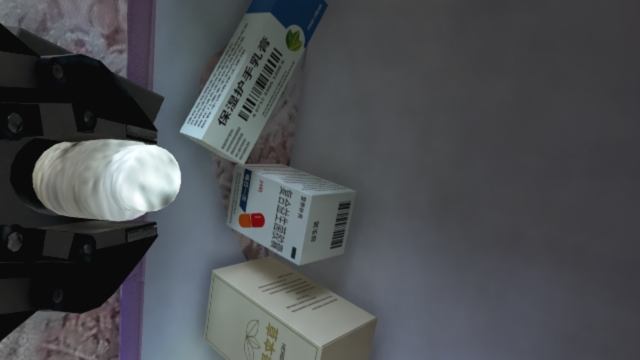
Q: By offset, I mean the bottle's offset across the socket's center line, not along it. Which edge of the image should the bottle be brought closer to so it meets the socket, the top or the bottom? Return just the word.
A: top
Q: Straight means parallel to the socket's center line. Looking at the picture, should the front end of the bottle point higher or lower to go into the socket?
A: higher
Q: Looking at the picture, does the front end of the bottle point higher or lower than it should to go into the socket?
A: lower
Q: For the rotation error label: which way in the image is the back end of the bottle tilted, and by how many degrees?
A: Right, 14°
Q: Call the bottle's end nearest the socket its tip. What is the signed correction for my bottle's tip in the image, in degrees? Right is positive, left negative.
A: 14°
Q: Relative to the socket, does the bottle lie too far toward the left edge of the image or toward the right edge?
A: It lies too far toward the right edge.
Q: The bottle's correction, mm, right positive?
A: -1.4 mm
